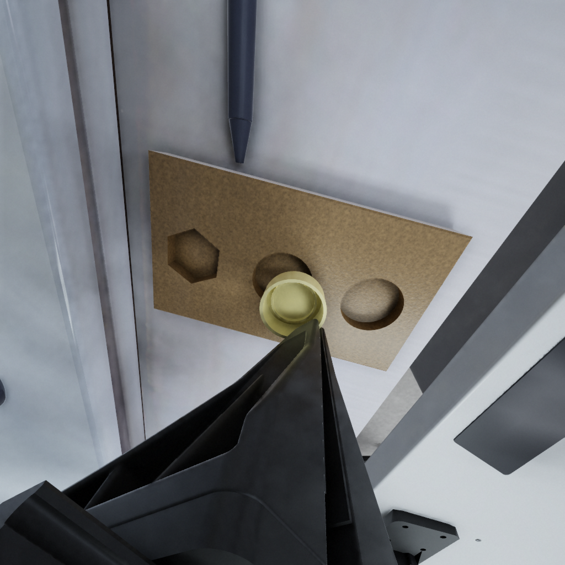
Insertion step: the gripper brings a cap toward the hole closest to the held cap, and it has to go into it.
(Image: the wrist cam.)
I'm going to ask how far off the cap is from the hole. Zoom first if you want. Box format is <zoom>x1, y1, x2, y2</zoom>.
<zoom>200, 210, 370, 380</zoom>
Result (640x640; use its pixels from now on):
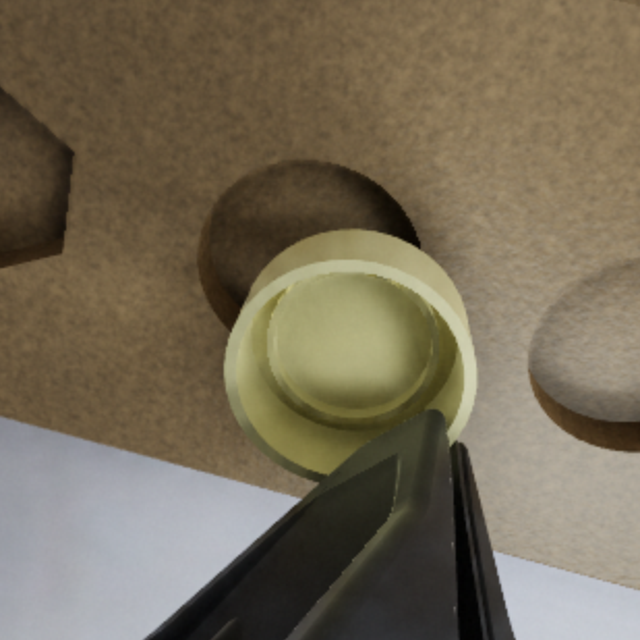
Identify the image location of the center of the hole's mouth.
(308, 269)
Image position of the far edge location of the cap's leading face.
(332, 432)
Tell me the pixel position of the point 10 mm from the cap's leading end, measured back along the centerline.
(350, 368)
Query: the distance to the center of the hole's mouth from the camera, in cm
12.1 cm
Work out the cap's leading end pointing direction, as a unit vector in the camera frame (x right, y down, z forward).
[0.10, -0.34, 0.94]
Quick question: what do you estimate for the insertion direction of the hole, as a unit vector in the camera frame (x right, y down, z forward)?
[0.12, -0.43, 0.89]
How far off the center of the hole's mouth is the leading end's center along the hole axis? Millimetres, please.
9 mm
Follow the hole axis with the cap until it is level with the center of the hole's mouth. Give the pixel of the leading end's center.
(358, 304)
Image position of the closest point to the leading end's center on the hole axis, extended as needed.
(300, 298)
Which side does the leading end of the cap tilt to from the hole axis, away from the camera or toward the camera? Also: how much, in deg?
Away, 6°
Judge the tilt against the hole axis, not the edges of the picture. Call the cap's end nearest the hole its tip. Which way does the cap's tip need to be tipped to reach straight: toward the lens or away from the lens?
Toward the lens, by 6°.
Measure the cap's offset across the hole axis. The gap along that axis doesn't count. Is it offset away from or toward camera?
Away
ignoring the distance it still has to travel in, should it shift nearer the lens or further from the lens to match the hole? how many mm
nearer the lens, 4 mm
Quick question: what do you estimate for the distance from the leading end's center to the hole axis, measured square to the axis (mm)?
9 mm
